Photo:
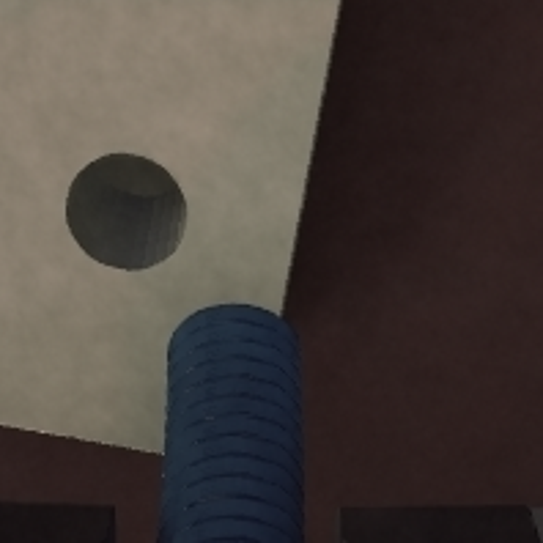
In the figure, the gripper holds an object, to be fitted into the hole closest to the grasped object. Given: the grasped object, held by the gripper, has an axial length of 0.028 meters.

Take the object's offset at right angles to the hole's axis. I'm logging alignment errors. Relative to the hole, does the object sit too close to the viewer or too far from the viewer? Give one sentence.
It sits too close to the viewer.
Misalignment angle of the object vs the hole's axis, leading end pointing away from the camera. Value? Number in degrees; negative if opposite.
-23.7
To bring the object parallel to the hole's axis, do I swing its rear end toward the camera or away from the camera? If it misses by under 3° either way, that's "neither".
toward
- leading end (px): (234, 342)
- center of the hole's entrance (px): (126, 212)
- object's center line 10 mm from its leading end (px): (228, 485)
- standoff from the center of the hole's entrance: 27.8 mm
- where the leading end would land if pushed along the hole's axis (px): (240, 186)
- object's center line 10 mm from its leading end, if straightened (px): (231, 423)
